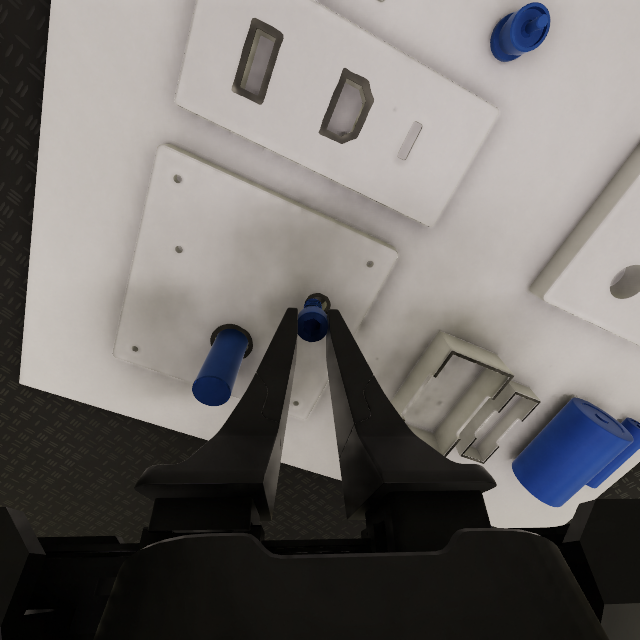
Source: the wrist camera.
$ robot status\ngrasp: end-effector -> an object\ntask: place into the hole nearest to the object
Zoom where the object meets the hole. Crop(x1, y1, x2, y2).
crop(250, 250, 350, 350)
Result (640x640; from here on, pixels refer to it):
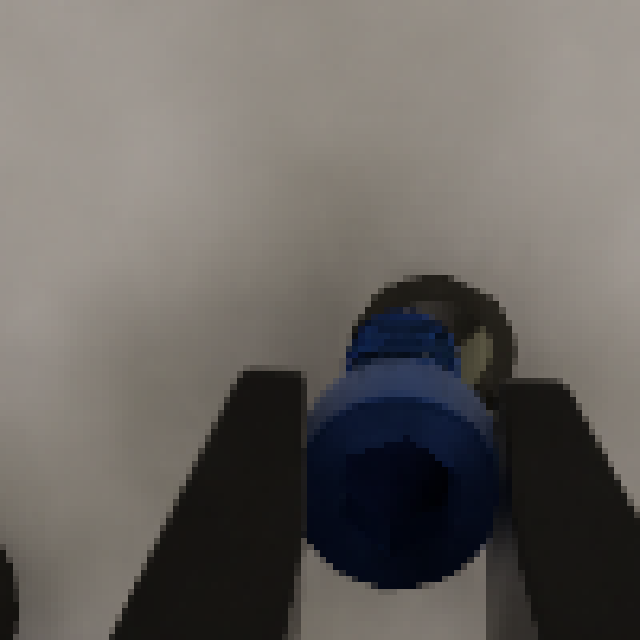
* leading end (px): [402, 361]
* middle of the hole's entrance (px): [433, 353]
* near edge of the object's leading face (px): [402, 305]
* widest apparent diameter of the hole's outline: 115 px
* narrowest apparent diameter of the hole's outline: 103 px
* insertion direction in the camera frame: [-0.01, -0.45, 0.89]
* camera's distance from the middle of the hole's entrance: 17.4 cm
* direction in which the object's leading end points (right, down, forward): [-0.01, -0.33, 0.94]
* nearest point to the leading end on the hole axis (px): [434, 396]
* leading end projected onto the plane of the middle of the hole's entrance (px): [402, 319]
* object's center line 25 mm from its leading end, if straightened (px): [400, 526]
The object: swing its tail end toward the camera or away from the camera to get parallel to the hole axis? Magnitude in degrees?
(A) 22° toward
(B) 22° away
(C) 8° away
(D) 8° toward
C
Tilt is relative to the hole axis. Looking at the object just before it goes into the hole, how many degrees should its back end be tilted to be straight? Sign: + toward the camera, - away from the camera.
-8°
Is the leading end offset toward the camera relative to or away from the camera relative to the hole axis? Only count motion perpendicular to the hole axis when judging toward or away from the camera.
toward
